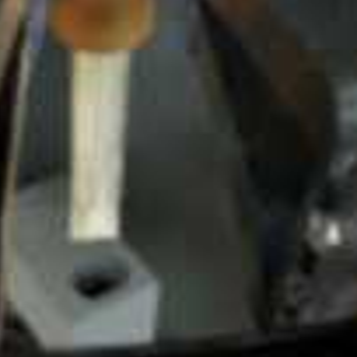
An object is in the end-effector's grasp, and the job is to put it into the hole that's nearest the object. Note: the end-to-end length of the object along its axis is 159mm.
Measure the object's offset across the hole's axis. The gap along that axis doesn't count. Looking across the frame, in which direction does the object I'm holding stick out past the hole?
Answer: To the left.
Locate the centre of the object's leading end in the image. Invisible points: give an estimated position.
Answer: [94, 234]
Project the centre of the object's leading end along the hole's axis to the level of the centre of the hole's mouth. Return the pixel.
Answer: [94, 258]
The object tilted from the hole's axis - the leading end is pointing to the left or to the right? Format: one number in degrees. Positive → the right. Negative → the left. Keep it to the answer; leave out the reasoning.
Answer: -1
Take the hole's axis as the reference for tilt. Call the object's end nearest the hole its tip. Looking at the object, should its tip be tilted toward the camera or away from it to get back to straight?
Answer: toward
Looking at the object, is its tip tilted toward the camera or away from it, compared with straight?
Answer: away
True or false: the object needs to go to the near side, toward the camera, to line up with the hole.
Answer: True
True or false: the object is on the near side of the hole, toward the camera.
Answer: False
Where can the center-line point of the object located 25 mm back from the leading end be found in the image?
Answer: [96, 178]
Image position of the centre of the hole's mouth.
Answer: [99, 276]
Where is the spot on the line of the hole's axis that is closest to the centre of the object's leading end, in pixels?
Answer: [100, 253]
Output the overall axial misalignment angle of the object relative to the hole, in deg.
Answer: 5
